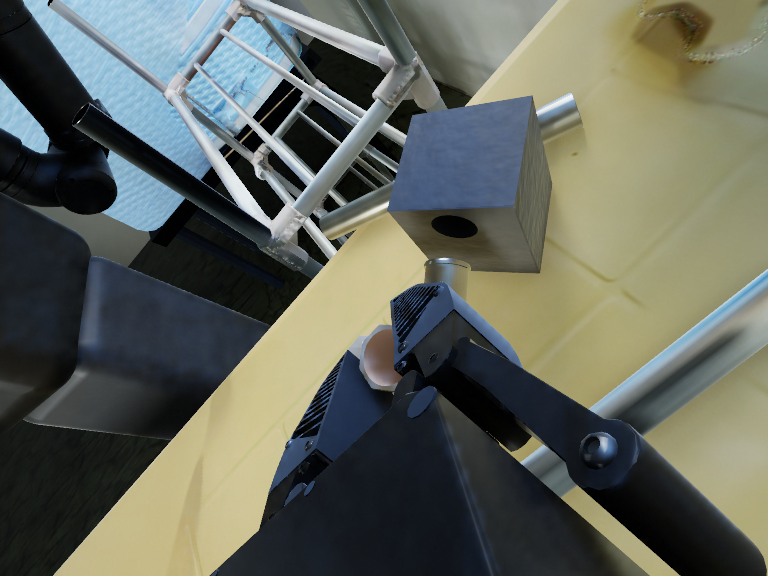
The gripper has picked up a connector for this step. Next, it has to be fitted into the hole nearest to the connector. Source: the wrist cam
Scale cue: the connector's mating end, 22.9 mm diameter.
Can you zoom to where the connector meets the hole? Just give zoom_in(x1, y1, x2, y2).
zoom_in(400, 190, 510, 300)
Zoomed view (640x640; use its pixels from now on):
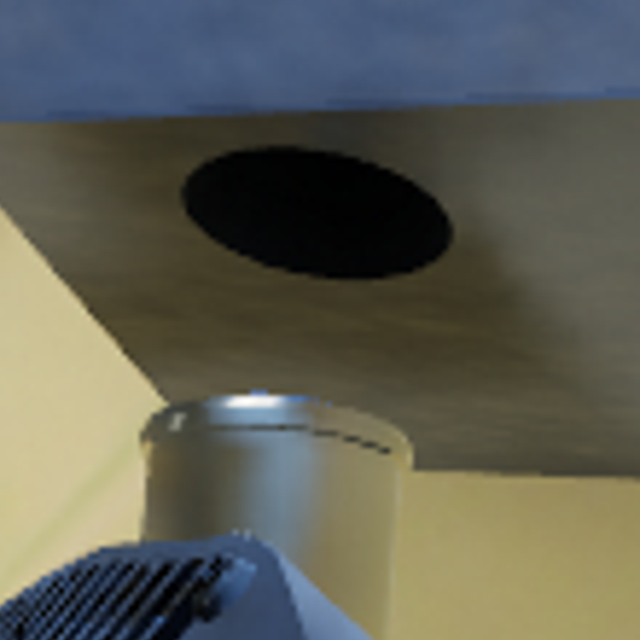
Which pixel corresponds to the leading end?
(278, 406)
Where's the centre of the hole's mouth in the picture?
(315, 216)
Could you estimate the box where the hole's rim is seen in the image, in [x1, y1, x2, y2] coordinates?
[182, 146, 451, 280]
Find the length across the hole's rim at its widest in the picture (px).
273 px
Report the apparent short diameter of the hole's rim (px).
126 px
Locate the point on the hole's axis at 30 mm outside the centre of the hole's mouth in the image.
(248, 532)
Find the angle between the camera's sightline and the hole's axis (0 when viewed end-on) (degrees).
63 degrees
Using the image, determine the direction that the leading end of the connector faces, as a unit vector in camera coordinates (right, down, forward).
[0.11, -0.97, 0.21]
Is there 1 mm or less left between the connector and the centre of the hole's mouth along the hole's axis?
no
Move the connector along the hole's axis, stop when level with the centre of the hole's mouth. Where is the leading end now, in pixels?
(319, 213)
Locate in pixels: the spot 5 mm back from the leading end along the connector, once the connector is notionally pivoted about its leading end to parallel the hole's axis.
(267, 460)
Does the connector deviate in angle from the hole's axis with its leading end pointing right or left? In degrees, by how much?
left, 7 degrees
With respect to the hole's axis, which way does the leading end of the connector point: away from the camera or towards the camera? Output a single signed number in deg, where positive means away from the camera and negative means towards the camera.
-6
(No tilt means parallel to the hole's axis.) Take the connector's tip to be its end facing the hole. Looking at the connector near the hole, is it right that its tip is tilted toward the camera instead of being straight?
Yes
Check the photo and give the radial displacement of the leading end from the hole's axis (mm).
0.7 mm
